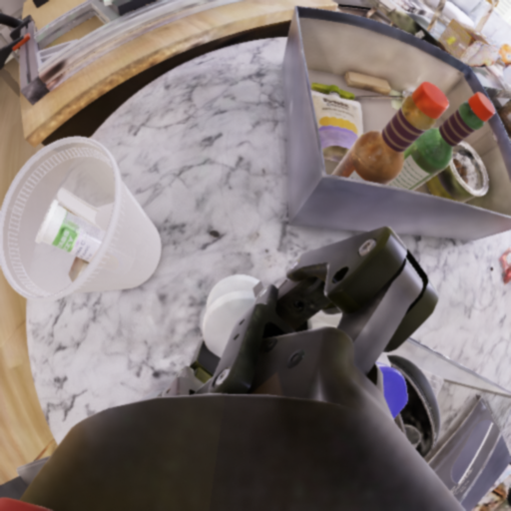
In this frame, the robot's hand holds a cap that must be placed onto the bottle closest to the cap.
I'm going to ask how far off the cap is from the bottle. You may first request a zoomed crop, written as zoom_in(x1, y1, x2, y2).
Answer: zoom_in(160, 260, 310, 410)
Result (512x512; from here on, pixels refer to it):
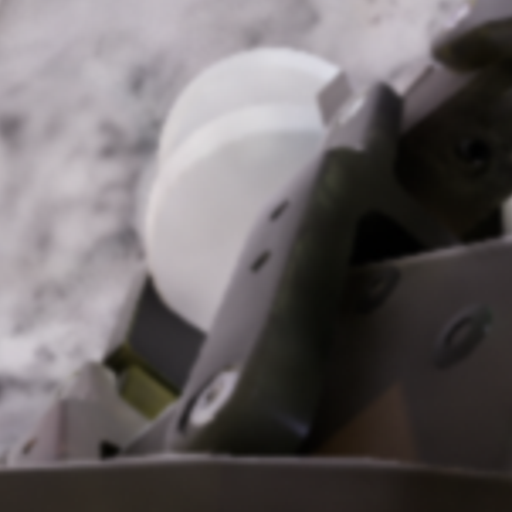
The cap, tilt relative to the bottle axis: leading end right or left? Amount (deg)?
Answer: Unclear from this view: probably between 20° left and 49° right. A closer look or another angle would help.
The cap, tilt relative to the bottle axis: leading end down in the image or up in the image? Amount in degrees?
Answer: Unclear from this view: somewhere between 31° up and 38° down. I'd look again from closer, or from another side.
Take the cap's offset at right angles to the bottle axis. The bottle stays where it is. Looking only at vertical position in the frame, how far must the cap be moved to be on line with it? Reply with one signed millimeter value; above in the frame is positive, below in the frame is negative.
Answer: +9 mm
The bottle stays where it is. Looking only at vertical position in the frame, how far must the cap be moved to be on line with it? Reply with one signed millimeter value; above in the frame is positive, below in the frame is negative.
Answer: +9 mm
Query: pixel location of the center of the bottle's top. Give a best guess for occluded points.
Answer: (274,170)
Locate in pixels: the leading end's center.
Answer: (274,220)
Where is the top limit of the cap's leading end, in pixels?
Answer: (283,102)
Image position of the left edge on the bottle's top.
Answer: (170,169)
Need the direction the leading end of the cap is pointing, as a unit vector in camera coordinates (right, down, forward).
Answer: [-0.19, -0.24, 0.95]
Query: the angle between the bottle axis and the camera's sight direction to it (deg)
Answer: 3°
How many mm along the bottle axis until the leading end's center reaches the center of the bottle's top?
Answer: Can't tell exactly from nearly end-on: about 3 to 21 mm. A side view would help.
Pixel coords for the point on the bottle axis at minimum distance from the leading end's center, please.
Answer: (275,173)
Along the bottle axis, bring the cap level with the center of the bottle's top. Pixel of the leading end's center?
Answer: (274,215)
